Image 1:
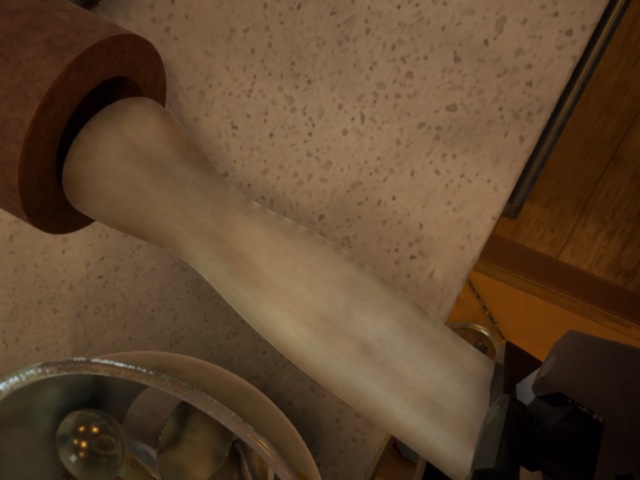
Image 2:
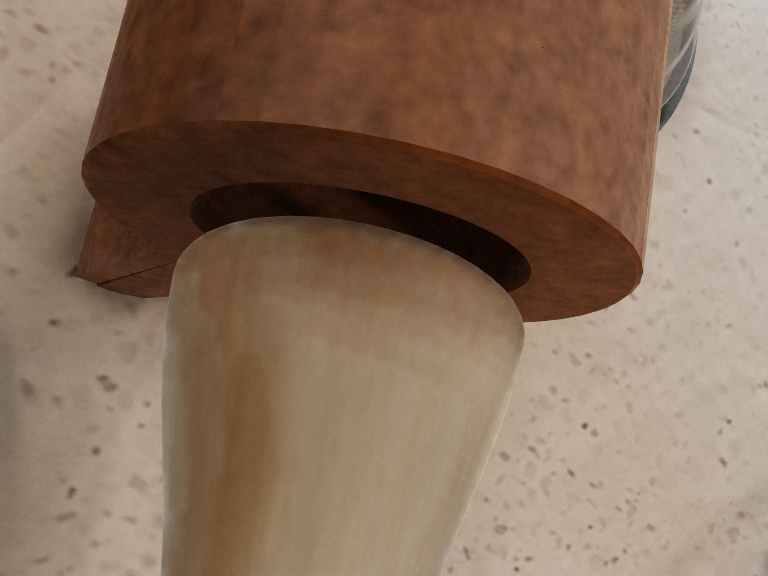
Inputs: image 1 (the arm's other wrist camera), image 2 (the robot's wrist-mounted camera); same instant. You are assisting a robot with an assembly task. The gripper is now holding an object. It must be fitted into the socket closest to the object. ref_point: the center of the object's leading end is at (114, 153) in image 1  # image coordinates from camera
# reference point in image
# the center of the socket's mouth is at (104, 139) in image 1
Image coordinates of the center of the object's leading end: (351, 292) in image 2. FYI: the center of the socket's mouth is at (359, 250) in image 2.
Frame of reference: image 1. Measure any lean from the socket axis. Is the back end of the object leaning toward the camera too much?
Yes
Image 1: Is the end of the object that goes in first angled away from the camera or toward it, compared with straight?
away
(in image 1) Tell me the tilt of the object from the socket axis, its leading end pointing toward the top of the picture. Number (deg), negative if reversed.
8
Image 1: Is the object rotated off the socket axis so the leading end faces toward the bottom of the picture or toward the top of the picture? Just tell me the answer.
up
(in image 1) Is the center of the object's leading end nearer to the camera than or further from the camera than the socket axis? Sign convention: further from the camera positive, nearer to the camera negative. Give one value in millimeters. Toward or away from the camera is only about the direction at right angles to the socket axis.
-2.8
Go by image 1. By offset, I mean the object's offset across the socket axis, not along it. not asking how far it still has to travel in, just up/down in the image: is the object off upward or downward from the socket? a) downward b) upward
a
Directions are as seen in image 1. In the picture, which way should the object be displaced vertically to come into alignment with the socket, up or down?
Up
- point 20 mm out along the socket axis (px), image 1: (152, 164)
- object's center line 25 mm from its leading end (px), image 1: (166, 191)
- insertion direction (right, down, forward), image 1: [-0.88, -0.46, 0.11]
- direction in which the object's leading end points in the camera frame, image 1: [-0.79, -0.56, 0.25]
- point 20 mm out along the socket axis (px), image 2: (332, 392)
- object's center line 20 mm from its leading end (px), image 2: (322, 438)
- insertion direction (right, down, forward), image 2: [0.18, -0.95, 0.25]
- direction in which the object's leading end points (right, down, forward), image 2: [0.16, -0.89, 0.43]
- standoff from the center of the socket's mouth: 7.1 mm
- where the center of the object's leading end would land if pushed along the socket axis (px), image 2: (361, 242)
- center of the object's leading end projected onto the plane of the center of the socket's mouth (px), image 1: (96, 144)
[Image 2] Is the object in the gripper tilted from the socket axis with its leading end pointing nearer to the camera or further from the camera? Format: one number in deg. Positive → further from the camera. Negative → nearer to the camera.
11
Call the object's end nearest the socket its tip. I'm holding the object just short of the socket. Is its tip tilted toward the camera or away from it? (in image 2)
Away from the camera.
